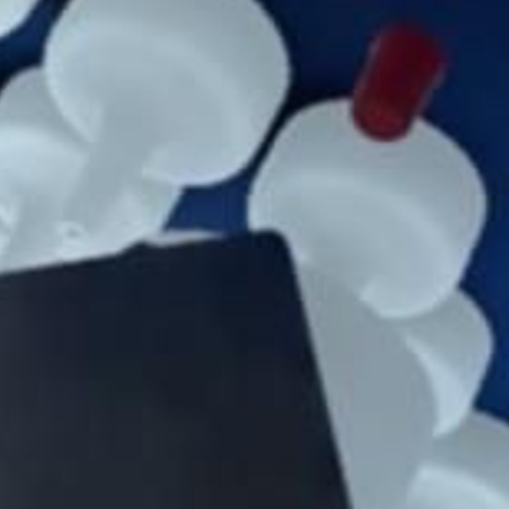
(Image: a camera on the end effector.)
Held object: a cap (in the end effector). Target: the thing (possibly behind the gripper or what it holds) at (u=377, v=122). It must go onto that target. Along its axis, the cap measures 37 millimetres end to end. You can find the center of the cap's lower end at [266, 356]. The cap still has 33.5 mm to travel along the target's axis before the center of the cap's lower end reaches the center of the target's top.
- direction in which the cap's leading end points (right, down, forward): [0.44, -0.78, 0.45]
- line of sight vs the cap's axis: 60°
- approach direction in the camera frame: [0.39, -0.79, 0.47]
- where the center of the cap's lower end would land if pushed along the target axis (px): [390, 98]
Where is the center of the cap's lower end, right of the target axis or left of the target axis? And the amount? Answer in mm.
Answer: right, 0.1 mm
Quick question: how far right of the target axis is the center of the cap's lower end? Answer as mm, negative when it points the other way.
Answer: +0.1
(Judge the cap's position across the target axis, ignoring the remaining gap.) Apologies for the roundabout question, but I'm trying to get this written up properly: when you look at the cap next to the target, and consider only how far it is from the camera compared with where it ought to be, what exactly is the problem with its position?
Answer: It's too close to the camera
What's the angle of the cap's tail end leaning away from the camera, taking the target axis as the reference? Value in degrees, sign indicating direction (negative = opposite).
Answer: +1
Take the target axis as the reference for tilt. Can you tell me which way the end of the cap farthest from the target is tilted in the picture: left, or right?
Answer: Left
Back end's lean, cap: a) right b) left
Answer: b
